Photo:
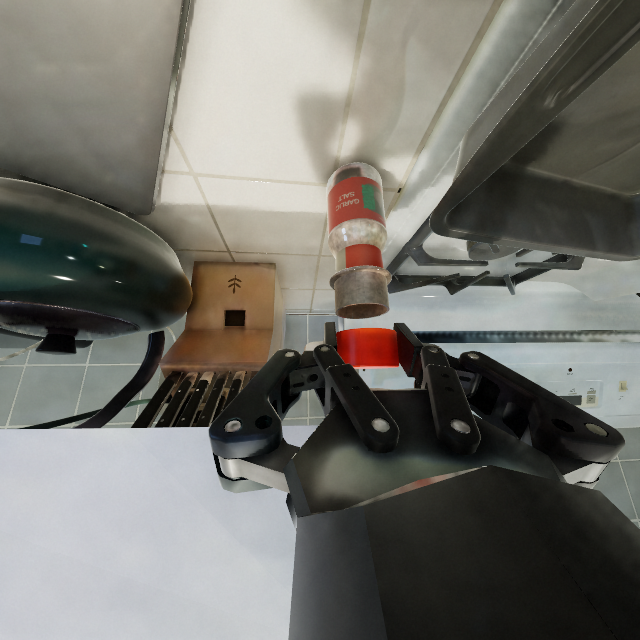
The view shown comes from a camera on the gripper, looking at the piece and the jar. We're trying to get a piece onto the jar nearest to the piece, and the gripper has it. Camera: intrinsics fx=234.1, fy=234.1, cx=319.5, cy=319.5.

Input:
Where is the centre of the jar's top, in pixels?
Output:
[361, 311]
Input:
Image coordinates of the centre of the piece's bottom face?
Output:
[364, 333]
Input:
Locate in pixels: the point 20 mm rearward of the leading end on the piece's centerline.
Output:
[366, 362]
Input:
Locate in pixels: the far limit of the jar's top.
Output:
[362, 318]
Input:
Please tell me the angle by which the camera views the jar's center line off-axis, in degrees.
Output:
72.8 degrees
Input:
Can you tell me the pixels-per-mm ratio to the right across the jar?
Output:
1.4
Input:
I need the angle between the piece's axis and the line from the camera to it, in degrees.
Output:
80.0 degrees
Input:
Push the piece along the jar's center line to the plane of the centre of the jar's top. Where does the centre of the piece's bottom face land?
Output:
[363, 313]
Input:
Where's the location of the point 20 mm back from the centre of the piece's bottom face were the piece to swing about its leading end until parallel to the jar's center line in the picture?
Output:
[366, 362]
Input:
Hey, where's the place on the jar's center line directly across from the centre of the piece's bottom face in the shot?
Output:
[363, 332]
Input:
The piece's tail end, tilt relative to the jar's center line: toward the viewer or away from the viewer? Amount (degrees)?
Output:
Away, 1.9 degrees
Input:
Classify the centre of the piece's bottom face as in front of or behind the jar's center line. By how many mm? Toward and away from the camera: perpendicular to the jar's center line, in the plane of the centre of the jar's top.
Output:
Can't tell exactly from this view: probably between 3.0 mm in front and 8.0 mm behind. I'd look again from closer, or from another side.
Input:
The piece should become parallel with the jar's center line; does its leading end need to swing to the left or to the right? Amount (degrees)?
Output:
Left, 1.0 degrees
